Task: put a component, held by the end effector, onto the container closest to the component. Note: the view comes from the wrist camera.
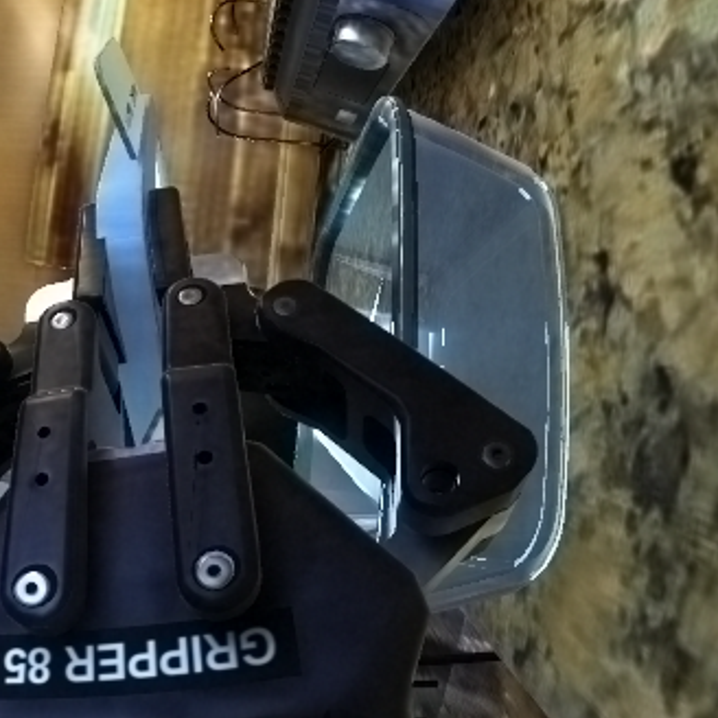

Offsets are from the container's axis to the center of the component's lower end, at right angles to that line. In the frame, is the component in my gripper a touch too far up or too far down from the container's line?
up

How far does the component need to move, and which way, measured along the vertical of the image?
7.7 mm toward the bottom

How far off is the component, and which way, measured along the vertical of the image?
7.7 mm toward the top

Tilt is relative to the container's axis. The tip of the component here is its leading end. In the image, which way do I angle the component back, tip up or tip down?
Tip down

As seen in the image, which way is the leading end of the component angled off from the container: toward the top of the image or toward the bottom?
top
